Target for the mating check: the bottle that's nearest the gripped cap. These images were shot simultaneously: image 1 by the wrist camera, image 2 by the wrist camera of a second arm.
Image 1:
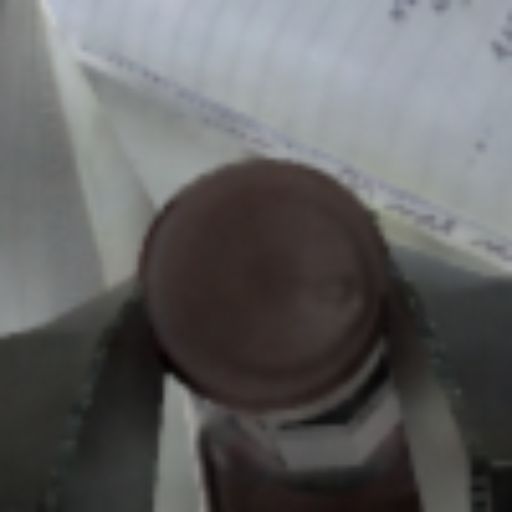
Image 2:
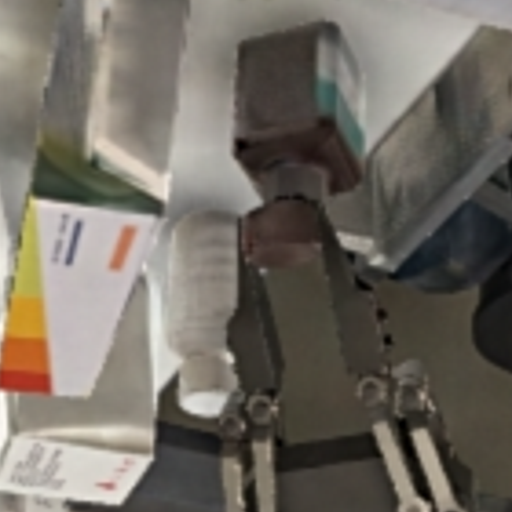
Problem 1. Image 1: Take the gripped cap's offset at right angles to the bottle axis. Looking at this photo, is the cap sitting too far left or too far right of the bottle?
It's sitting too far left.
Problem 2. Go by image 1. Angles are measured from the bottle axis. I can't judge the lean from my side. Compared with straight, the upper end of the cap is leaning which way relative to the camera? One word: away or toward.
toward
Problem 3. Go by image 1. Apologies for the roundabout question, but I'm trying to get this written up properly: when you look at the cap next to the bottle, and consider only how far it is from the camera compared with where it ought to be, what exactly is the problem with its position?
It's too far from the camera
